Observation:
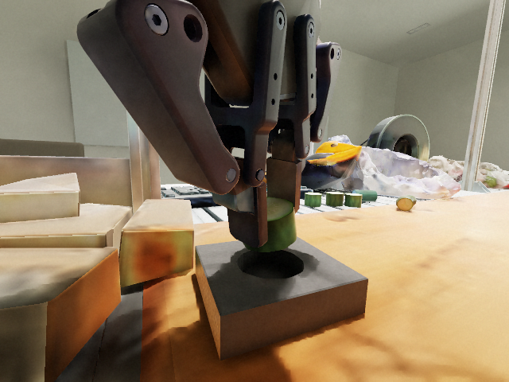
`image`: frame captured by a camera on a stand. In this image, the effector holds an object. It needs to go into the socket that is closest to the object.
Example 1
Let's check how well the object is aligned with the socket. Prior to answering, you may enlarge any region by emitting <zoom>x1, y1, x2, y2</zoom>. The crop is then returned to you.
<zoom>200, 190, 340, 330</zoom>
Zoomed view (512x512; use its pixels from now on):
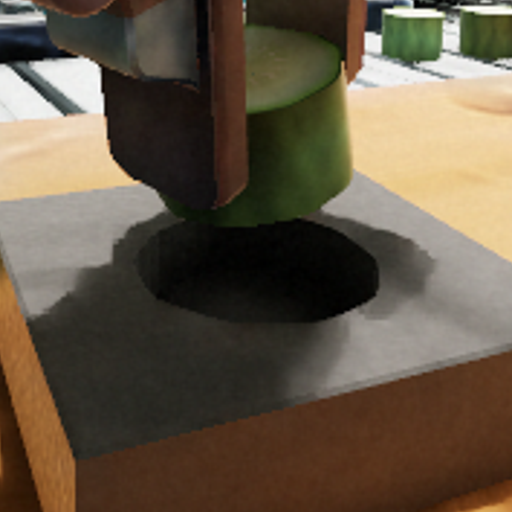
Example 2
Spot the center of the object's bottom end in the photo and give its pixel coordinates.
(254, 165)
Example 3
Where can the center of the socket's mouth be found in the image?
(257, 260)
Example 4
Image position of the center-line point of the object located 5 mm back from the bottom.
(250, 141)
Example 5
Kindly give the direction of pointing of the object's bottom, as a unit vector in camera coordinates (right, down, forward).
[0.16, 0.92, 0.35]
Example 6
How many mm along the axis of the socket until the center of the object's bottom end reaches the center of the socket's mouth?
11.8 mm
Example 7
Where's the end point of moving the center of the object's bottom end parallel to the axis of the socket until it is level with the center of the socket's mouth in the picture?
(251, 228)
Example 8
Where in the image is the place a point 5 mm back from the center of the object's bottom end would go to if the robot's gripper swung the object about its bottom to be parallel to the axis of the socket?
(255, 138)
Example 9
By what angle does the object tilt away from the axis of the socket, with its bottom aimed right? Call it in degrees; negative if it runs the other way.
9
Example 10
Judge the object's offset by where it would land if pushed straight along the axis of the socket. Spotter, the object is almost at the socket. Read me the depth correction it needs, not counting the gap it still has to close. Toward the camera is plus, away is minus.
+12.5 mm
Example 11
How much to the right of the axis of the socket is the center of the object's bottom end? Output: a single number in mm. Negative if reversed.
-1.1
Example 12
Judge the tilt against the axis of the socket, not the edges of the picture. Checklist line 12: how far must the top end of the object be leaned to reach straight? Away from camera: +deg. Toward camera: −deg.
13°
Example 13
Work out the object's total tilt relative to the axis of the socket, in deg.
16°
